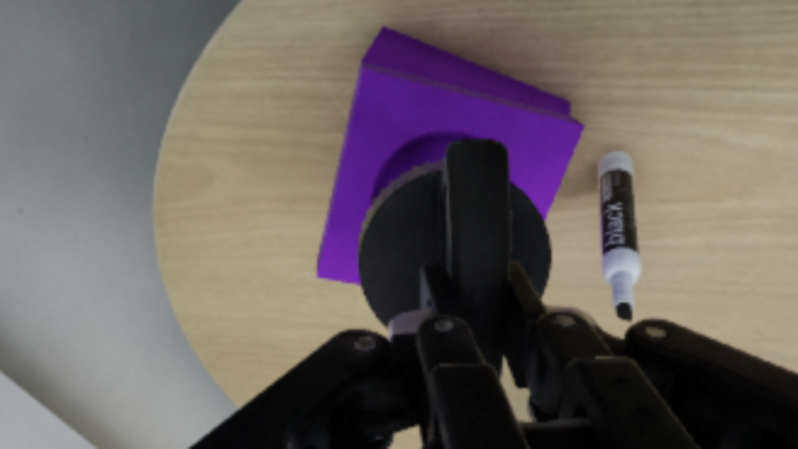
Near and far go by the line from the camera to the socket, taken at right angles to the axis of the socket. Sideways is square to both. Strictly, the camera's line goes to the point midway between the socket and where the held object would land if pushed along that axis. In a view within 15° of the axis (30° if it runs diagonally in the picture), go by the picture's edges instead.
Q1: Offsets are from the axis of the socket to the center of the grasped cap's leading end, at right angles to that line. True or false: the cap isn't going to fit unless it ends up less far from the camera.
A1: False
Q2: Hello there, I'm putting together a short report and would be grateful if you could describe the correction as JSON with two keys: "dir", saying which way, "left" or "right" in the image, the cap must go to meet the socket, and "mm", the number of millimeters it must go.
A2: {"dir": "right", "mm": 6.1}
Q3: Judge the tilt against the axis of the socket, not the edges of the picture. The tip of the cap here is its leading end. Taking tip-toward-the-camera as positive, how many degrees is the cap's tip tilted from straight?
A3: -11.5 degrees
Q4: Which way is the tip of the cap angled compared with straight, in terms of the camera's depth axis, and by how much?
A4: Away from the camera, 11.5°
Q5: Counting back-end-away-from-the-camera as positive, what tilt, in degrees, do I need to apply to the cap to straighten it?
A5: 11.5 degrees
